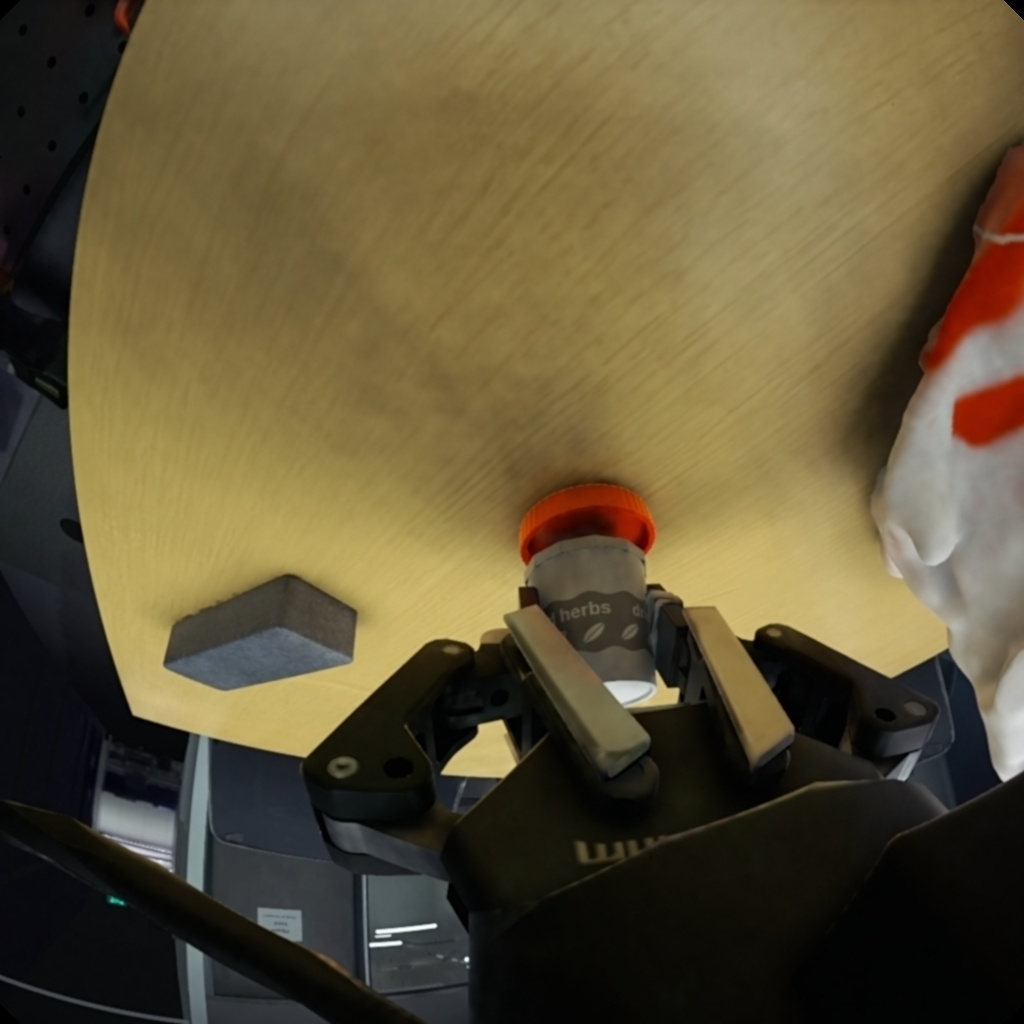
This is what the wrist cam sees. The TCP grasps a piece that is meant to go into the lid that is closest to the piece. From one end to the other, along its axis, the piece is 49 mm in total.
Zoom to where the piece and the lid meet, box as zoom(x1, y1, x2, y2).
zoom(460, 390, 770, 700)
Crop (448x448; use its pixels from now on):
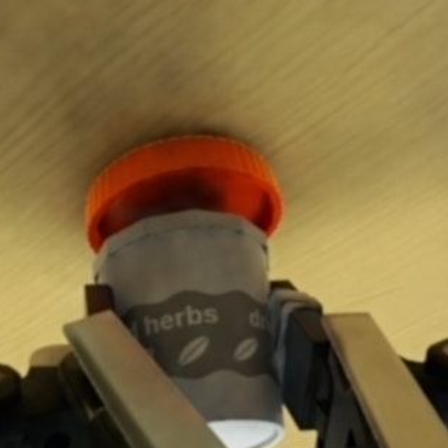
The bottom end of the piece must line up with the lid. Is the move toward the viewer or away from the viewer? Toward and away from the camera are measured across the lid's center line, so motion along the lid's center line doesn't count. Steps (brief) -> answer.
Leading end at (181, 260), lid at (186, 228)
Gap along the axis ≈ 7.6 mm
Pushed straight in, it lands at (177, 235)
Its miss has a component of 5.8 px away from the viewer
Scale that way ≈ 2.04 px/mm
Offset = 5.8 / 2.04 = 2.8 mm
=> toward
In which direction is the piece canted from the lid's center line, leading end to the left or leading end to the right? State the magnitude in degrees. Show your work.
Leading end at (181, 260)
30 mm back along its center line: (195, 368)
If it were straight, that would be at (198, 368)
The difference has a component of 2.4 px to the left
At about 4.23 px/mm, that's 2.4 / 4.23 = 0.6 mm
Its rear end leans asin(0.6 / 30) = 1° that way, so its leading end points to the right
=> 1° right
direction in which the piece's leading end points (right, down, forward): [-0.04, -0.79, 0.61]
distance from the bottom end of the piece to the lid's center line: 4.0 mm
